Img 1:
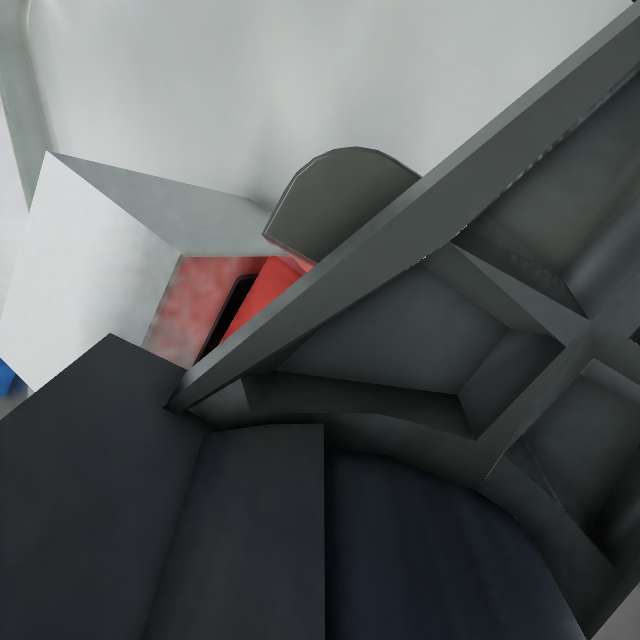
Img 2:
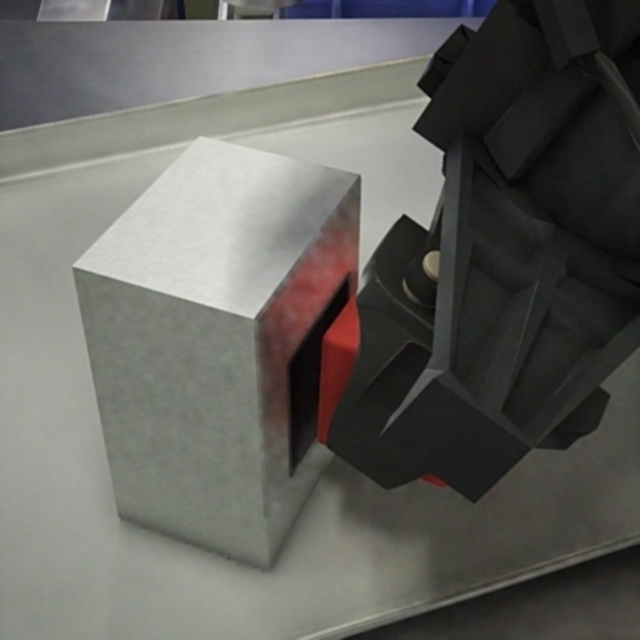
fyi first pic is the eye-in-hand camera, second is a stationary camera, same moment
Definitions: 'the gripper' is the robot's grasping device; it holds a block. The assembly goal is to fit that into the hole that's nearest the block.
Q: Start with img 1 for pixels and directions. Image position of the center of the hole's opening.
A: (248, 322)

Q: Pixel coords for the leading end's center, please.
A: (269, 300)

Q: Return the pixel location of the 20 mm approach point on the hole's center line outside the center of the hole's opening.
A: (294, 357)

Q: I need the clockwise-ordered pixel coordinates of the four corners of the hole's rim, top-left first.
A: (239, 279), (299, 273), (255, 351), (189, 379)

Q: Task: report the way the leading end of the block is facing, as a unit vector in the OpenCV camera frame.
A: [-0.78, -0.59, 0.21]

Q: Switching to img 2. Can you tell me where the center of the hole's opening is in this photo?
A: (320, 374)

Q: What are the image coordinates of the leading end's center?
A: (345, 352)

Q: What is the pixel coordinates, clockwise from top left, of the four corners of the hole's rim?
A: (348, 277), (345, 382), (292, 472), (289, 364)

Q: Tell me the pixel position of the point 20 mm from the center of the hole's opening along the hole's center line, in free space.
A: (391, 396)

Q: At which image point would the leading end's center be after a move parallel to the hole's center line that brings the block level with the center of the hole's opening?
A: (336, 349)

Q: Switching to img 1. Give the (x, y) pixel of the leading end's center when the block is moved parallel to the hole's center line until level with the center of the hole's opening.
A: (262, 295)

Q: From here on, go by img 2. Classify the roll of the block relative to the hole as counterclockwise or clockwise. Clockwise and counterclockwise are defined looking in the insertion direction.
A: clockwise

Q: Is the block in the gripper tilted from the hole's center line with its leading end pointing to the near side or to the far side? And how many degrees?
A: 0 deg

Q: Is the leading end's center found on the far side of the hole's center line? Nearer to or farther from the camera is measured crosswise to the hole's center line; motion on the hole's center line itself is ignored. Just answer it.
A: yes

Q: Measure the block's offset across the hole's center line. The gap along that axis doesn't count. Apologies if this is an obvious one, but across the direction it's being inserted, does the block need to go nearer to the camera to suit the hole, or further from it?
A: nearer

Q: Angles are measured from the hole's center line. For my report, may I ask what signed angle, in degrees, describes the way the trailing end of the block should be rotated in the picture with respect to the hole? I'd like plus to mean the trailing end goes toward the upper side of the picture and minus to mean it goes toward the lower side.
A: +2°

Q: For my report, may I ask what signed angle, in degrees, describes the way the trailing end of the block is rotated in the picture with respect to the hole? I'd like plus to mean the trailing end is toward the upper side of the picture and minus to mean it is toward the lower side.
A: -2°

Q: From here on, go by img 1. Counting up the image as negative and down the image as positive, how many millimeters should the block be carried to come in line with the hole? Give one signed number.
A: +9.8 mm

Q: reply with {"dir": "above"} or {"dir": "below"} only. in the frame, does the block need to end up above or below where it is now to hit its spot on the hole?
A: {"dir": "below"}
